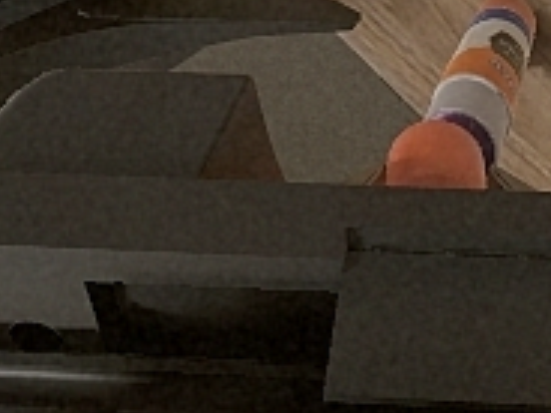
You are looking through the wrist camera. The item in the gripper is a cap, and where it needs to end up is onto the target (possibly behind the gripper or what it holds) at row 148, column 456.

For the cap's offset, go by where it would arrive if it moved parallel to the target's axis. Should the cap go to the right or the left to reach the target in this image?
The right
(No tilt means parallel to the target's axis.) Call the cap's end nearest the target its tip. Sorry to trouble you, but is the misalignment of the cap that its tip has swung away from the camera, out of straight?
Yes
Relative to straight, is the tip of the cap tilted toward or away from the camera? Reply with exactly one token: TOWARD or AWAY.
AWAY
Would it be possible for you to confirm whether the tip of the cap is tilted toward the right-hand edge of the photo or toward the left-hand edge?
It is tilted toward the left-hand edge.
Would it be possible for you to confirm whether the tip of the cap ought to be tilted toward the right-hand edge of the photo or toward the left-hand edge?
It ought to be tilted toward the right-hand edge.
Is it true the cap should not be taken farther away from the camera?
Yes
